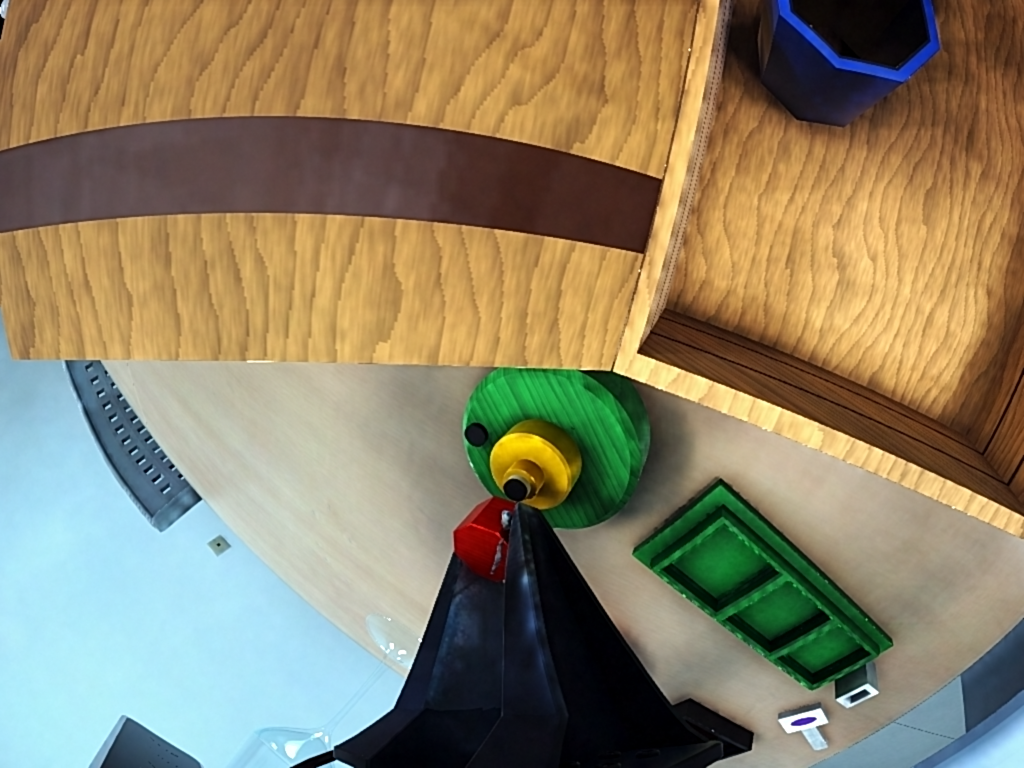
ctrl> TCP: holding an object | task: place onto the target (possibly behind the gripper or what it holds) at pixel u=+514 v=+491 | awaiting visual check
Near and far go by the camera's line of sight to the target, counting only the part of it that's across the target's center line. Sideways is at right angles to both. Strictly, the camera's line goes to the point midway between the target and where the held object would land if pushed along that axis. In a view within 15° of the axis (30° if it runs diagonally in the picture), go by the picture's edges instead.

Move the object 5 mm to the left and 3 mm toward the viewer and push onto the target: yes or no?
Yes. It's already straight, so go ahead.
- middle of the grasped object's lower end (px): (507,524)
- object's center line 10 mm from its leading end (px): (491,544)
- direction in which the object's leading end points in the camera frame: [0.43, -0.35, 0.83]
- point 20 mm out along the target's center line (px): (483,528)
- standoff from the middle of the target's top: 10 mm
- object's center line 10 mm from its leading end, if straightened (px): (491,544)
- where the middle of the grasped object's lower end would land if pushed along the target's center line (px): (521,506)
